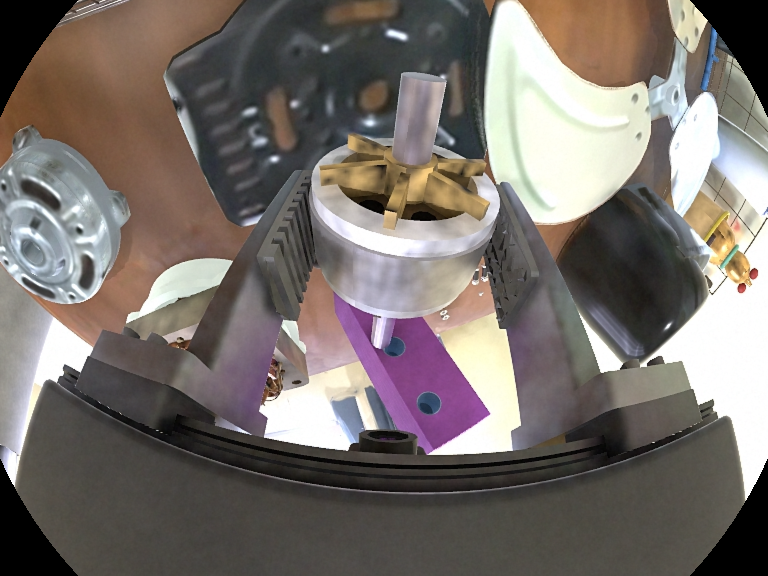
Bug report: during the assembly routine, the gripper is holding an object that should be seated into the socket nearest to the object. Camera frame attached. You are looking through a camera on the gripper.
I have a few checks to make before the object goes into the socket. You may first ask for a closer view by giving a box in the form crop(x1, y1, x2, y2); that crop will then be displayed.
crop(340, 270, 440, 370)
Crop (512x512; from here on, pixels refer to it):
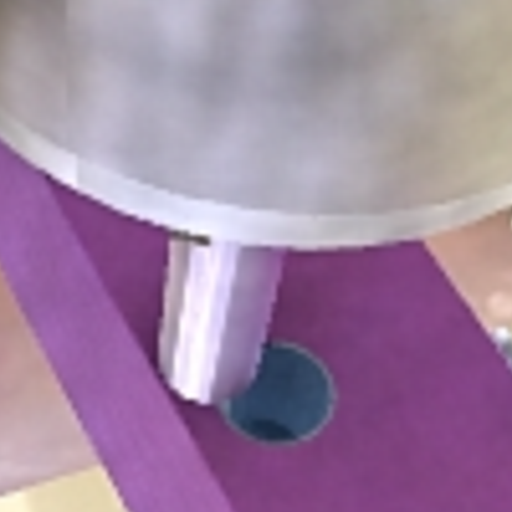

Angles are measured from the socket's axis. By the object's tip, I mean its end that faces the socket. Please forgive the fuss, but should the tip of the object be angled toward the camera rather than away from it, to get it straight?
Yes

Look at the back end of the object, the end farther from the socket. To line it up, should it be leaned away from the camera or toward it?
Away

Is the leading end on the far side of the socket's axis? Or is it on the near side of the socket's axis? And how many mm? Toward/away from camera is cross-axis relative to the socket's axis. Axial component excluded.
2.9 mm to the near side
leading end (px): (209, 358)
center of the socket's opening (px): (275, 392)
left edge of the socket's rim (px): (220, 381)
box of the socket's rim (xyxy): [220, 345, 330, 441]
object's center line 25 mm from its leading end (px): (231, 226)
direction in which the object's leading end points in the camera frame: [-0.09, 0.60, 0.79]
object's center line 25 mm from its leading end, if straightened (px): (231, 209)
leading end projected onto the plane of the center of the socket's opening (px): (202, 402)
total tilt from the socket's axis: 4°
